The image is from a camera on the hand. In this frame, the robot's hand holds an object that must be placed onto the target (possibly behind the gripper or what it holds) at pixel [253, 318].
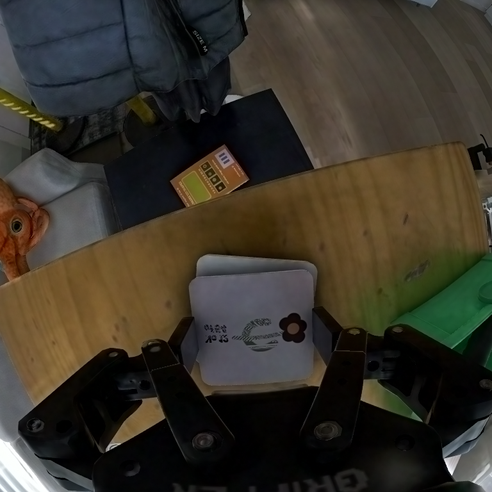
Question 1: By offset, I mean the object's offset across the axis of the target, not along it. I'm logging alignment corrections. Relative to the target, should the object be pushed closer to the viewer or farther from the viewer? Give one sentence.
It should be pushed closer to the viewer.
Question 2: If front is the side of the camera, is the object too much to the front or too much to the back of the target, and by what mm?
Too much to the back, 7.6 mm.
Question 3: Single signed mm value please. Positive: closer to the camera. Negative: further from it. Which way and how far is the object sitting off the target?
-7.6
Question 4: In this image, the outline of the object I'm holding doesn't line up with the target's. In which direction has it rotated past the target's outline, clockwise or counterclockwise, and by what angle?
Counterclockwise, 9°.
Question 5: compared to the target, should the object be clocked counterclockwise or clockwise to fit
clockwise
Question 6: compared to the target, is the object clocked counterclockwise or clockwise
counterclockwise
